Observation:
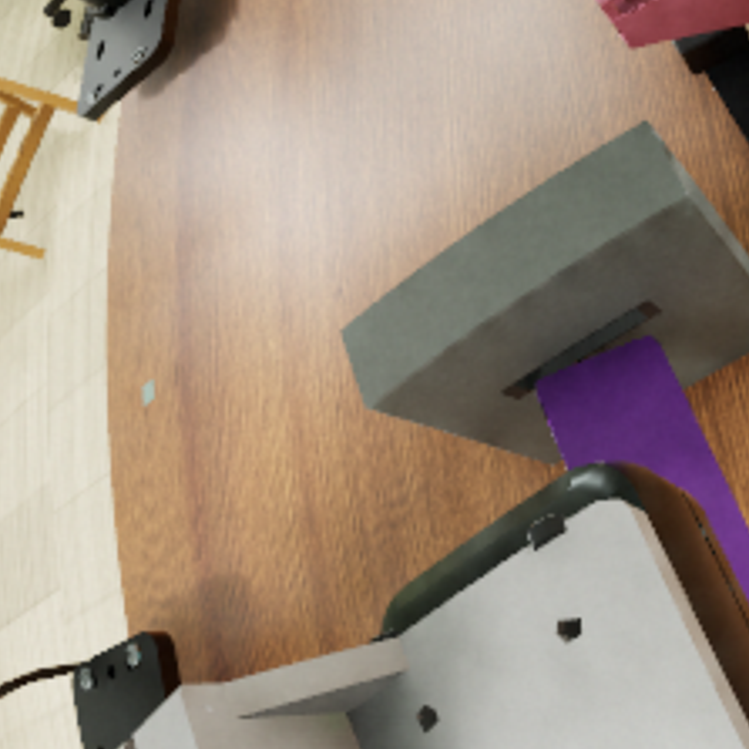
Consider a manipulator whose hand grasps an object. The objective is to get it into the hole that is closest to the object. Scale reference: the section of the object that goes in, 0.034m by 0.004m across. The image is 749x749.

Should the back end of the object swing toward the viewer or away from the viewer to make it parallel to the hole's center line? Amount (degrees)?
away, 7°
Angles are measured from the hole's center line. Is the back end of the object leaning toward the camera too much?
Yes
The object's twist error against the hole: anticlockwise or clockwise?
The twist error is clockwise.
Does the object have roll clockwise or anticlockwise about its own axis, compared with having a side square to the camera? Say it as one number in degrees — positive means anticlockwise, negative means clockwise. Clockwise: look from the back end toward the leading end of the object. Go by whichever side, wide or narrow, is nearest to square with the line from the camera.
-4
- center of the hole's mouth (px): (579, 351)
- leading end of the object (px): (593, 357)
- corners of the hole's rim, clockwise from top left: (513, 385), (636, 308), (648, 318), (528, 391)
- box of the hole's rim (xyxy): [513, 308, 648, 391]
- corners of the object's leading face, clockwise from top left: (534, 380), (650, 332), (651, 337), (536, 384)
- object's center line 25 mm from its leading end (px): (626, 433)
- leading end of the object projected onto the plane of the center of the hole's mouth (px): (588, 347)
